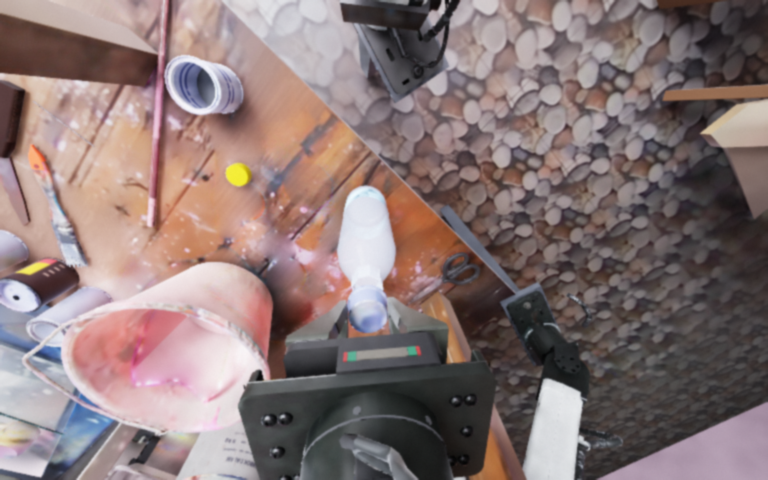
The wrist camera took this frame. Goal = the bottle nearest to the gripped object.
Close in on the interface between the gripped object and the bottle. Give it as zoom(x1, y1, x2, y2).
zoom(320, 240, 420, 340)
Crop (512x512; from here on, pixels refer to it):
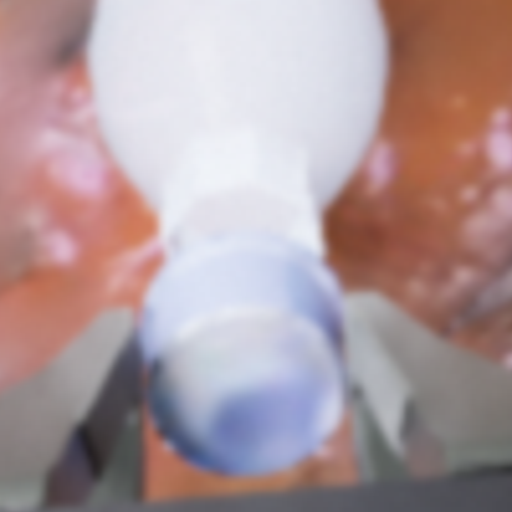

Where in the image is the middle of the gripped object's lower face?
[244, 321]

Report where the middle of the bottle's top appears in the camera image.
[242, 245]

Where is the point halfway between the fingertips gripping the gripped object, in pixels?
[244, 339]

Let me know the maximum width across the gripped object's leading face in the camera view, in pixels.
206

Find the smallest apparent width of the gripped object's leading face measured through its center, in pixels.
176

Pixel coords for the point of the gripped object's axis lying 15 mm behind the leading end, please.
[247, 376]

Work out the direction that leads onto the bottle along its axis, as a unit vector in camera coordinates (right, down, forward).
[-0.06, -0.44, 0.90]

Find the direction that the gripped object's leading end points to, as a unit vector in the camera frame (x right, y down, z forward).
[-0.08, -0.34, 0.94]

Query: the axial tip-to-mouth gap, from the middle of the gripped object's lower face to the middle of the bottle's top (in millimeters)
12.4

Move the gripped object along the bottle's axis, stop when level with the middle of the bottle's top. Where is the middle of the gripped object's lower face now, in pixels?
[243, 273]

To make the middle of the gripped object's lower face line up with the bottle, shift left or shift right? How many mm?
0.2 mm left

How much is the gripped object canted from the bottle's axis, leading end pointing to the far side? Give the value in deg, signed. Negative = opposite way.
+6

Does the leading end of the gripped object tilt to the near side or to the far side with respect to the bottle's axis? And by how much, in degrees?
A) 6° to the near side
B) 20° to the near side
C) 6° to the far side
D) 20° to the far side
C

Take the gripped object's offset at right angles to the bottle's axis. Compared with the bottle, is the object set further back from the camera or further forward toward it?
Further back
